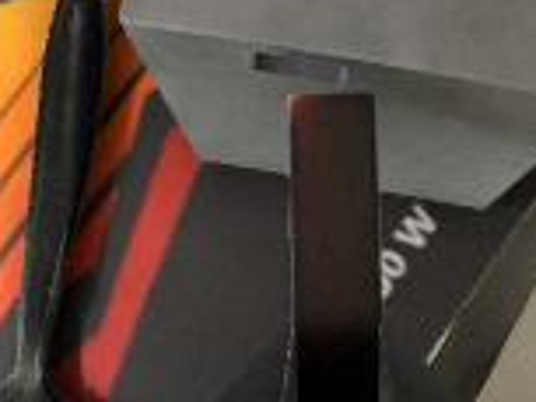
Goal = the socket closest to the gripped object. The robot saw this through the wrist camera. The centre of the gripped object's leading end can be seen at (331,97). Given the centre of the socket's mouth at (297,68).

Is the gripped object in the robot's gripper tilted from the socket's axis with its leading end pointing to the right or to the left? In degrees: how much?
11 degrees left

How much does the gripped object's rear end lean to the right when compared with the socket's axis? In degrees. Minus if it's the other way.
11

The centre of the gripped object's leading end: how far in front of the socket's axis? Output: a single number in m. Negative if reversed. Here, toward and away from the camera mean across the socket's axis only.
0.003

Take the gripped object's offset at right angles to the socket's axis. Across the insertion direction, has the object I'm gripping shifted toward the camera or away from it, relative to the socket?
It has shifted toward the camera.

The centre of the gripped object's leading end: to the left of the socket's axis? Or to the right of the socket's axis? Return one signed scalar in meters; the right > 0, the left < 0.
0.005

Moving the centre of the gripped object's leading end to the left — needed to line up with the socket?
yes

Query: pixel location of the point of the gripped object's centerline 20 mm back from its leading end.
(335,266)

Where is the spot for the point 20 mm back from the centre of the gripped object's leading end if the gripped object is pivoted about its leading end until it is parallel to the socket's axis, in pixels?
(301,263)

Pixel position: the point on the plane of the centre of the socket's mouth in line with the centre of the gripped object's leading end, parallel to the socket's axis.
(337,68)
